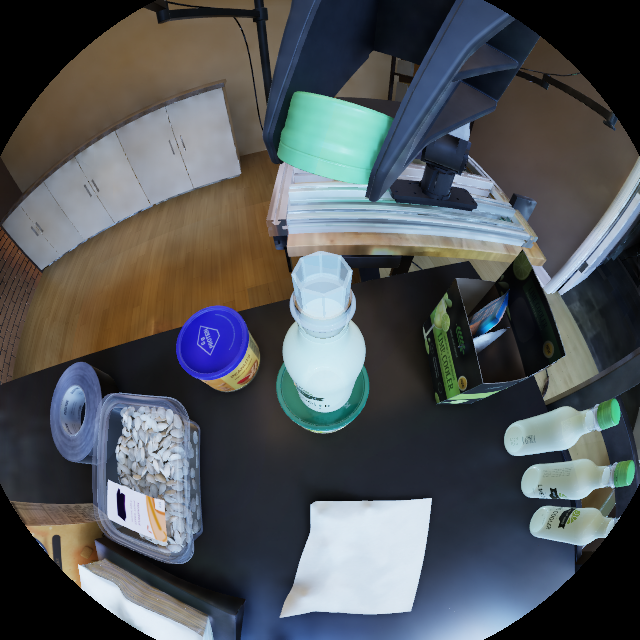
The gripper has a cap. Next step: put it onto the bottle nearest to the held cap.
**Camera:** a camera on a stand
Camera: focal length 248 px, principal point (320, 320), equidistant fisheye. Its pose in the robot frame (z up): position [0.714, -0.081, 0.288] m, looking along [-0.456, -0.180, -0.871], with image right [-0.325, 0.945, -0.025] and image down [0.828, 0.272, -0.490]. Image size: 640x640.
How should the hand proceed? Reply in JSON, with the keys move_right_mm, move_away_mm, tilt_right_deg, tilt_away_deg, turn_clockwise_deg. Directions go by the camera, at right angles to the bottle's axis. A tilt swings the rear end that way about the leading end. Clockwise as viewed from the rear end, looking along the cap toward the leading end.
{"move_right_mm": -2.3, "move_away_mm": -5.2, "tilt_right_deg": -16, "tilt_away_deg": -10, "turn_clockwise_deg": 0}
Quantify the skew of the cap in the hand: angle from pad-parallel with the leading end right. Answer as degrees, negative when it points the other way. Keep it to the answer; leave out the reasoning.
1
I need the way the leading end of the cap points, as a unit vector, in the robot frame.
[0.25, -0.21, -0.95]
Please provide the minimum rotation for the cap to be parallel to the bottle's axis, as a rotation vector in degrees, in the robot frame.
[12, 14, 0]
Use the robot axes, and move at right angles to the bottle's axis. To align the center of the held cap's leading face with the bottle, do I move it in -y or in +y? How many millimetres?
-y, 0.5 mm
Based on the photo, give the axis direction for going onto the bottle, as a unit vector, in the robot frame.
[0.00, 0.00, -1.00]
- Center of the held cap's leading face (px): (328, 163)
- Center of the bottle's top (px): (321, 272)
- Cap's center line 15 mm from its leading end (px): (346, 109)
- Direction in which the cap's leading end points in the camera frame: [-0.26, 0.61, 0.75]
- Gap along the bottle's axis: 36.6 mm
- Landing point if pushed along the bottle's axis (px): (328, 260)
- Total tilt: 19 degrees
